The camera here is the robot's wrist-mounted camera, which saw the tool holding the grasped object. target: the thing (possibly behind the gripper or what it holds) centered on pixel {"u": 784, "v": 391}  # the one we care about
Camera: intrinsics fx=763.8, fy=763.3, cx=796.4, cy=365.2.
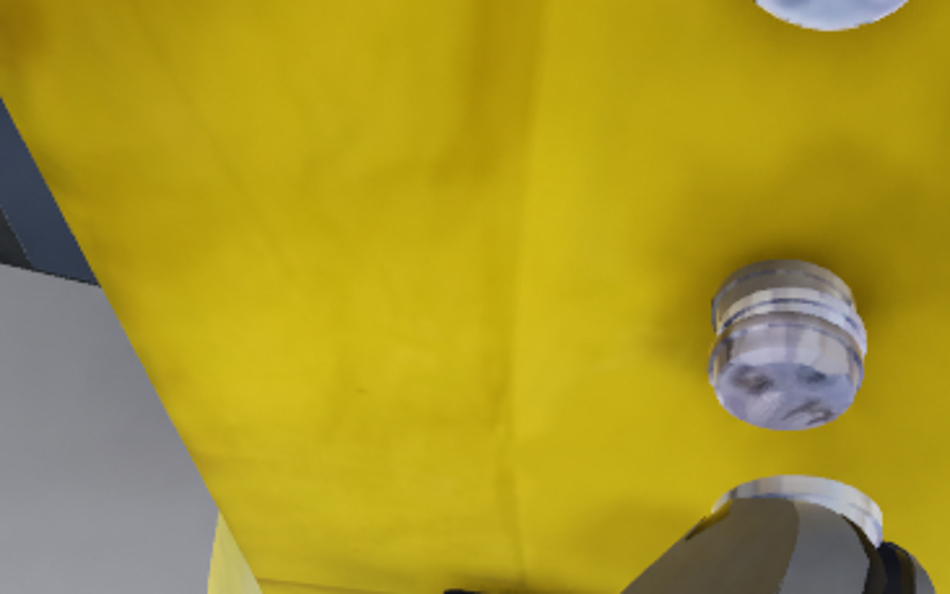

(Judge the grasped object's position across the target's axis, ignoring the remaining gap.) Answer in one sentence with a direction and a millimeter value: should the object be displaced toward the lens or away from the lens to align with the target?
It should be displaced 5 mm toward the lens.

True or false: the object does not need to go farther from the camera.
True

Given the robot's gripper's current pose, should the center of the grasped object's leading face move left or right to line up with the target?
left

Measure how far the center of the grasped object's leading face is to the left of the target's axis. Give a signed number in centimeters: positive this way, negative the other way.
-0.2
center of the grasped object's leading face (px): x=796, y=517
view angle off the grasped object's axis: 62°
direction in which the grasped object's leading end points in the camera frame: [0.03, -0.78, 0.63]
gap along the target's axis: 2.0 cm
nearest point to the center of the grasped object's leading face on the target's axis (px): x=781, y=501
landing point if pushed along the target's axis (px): x=798, y=409
